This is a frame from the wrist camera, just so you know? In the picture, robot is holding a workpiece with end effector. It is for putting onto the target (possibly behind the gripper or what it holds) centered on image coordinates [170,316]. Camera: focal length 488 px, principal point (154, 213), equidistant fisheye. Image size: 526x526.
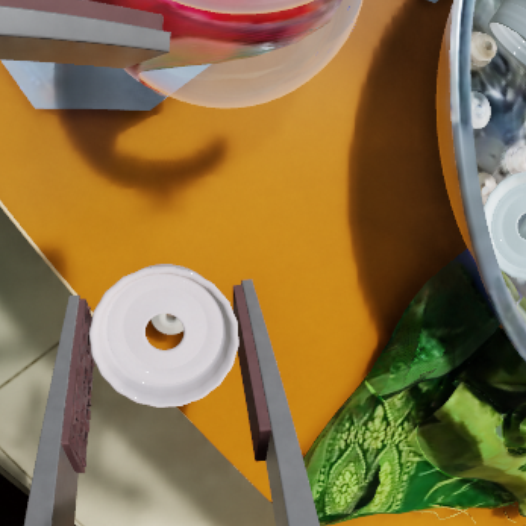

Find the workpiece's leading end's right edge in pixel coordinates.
(223, 324)
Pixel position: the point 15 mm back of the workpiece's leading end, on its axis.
(164, 333)
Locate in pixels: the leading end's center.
(165, 320)
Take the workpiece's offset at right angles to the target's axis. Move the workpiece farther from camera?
Yes
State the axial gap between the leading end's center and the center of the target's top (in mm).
27
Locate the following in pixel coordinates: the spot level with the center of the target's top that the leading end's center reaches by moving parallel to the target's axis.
(167, 299)
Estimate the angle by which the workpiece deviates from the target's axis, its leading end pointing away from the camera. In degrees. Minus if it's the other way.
3
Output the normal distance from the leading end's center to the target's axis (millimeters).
7
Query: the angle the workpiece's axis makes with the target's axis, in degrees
3
